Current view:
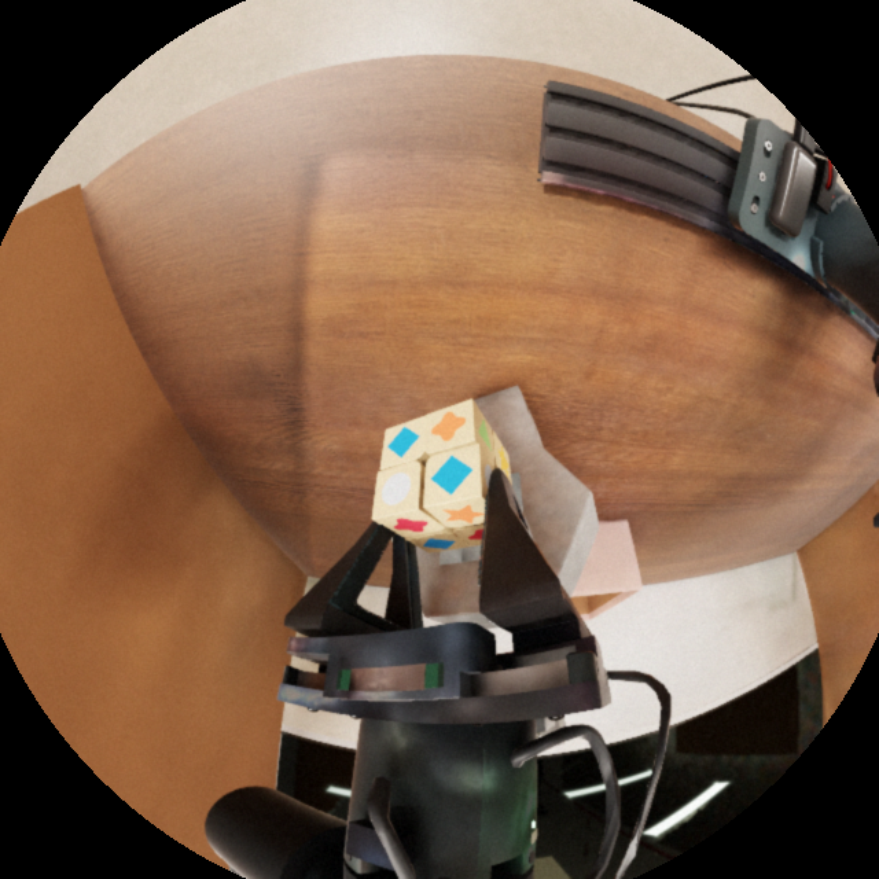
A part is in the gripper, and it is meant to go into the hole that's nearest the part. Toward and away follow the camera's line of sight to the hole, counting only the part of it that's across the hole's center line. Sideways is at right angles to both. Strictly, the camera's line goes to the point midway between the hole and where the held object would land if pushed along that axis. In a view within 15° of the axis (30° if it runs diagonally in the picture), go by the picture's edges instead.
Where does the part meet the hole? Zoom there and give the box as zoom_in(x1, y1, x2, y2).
zoom_in(370, 400, 610, 640)
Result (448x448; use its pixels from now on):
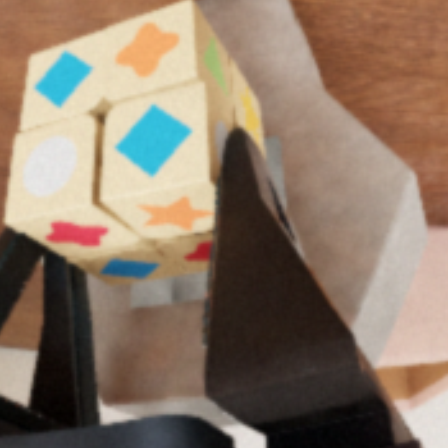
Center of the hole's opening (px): (207, 220)
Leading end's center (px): (187, 194)
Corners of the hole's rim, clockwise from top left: (138, 169), (279, 133), (292, 283), (129, 308)
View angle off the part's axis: 34.1°
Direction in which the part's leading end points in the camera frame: [0.47, 0.54, 0.70]
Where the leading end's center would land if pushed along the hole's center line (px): (213, 223)
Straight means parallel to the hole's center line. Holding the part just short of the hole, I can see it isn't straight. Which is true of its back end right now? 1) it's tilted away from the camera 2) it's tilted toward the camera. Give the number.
2
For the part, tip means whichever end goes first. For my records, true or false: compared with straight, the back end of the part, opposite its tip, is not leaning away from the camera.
True
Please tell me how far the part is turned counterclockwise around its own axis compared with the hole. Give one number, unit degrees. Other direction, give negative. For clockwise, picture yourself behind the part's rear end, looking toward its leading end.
0.5
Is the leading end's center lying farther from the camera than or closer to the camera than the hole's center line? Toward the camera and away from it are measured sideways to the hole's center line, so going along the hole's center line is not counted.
Closer
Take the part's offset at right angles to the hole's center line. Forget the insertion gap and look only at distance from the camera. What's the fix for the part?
Move it away from the camera.
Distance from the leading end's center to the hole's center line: 2.5 mm
